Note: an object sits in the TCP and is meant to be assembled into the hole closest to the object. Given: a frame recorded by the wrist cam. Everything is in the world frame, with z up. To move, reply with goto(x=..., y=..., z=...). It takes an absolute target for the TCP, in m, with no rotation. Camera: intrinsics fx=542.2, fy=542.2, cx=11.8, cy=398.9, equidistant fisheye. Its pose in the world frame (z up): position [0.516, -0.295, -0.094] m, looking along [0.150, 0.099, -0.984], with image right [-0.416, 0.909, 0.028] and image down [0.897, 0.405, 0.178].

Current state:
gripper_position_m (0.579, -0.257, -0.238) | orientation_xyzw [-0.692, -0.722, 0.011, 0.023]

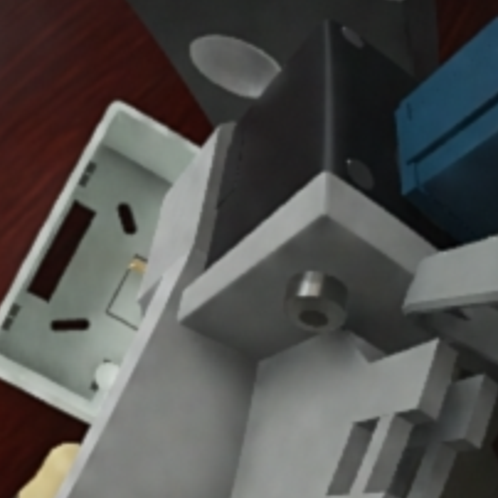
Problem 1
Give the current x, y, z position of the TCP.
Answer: (0.579, -0.257, -0.238)

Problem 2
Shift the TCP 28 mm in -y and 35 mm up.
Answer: goto(x=0.579, y=-0.285, z=-0.203)
